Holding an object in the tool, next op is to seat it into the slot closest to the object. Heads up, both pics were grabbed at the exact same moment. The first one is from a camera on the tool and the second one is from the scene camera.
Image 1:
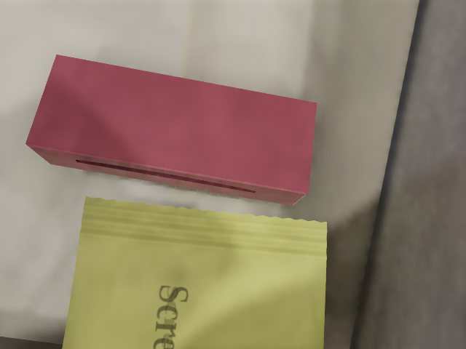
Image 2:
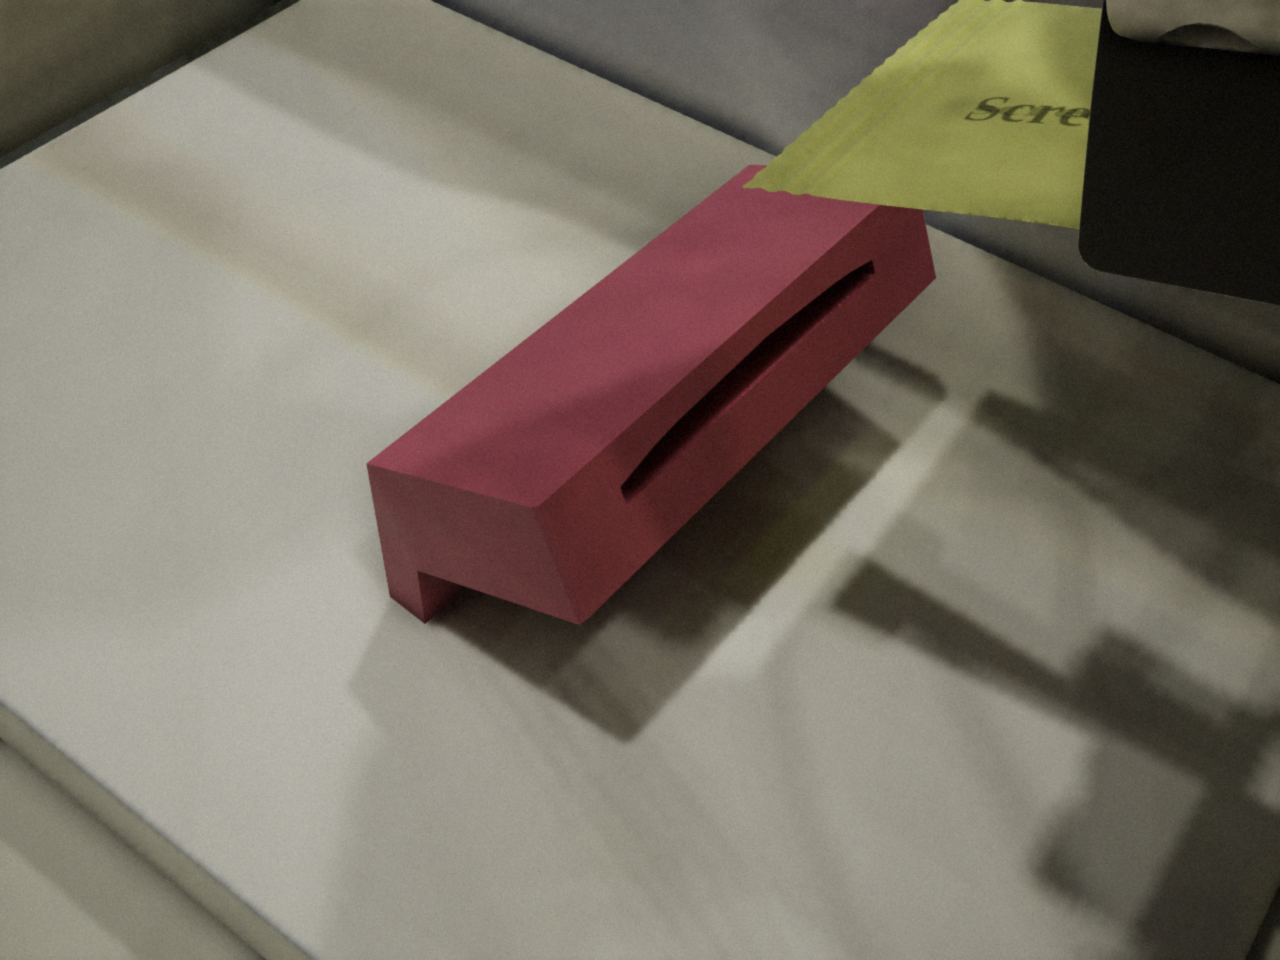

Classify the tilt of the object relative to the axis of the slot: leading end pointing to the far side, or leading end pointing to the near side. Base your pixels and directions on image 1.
Near side
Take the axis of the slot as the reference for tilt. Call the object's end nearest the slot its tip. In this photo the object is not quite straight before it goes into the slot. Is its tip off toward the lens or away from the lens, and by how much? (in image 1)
Toward the lens, 9°
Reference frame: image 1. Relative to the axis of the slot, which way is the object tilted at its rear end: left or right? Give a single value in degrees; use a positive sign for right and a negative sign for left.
+4
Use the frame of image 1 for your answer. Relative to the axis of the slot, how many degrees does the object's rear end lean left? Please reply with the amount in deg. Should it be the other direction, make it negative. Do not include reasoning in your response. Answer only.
-4
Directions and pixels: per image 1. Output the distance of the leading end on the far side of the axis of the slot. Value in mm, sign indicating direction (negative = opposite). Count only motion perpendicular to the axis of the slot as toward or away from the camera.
-36
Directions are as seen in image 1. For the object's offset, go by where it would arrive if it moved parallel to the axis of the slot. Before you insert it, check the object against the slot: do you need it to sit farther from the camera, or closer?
Farther
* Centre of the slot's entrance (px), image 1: (166, 175)
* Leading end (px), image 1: (209, 208)
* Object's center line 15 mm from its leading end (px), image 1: (202, 273)
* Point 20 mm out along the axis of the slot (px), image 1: (153, 234)
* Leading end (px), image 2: (860, 81)
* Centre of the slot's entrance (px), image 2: (756, 364)
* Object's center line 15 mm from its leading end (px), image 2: (969, 95)
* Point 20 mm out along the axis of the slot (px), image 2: (876, 382)
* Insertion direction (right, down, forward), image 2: [-0.73, -0.17, 0.66]
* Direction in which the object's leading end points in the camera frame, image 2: [-0.81, -0.26, 0.53]
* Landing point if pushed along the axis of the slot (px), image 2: (764, 83)
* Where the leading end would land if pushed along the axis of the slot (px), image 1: (219, 148)
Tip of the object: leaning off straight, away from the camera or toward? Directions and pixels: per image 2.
Toward
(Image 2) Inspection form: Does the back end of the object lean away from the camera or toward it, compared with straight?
The back end leans 8° away from the camera.
